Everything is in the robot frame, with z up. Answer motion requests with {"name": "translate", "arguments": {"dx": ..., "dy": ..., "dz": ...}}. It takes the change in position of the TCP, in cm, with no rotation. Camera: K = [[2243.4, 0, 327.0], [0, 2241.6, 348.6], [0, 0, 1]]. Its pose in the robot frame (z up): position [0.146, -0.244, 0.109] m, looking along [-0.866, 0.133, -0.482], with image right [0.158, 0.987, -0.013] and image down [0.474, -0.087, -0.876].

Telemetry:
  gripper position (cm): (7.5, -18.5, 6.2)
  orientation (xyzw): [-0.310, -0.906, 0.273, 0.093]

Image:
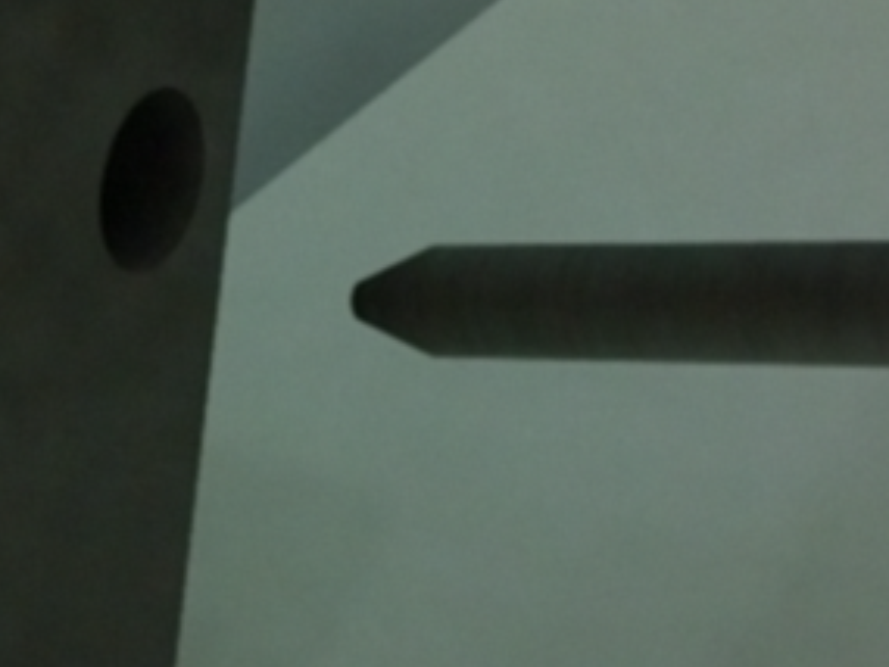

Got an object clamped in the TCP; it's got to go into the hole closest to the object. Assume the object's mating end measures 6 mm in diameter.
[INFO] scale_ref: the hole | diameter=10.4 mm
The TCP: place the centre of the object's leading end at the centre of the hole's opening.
{"name": "translate", "arguments": {"dx": -0.7, "dy": -1.0, "dz": 0.5}}

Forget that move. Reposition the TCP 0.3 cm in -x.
{"name": "translate", "arguments": {"dx": -0.3, "dy": 0.0, "dz": 0.0}}
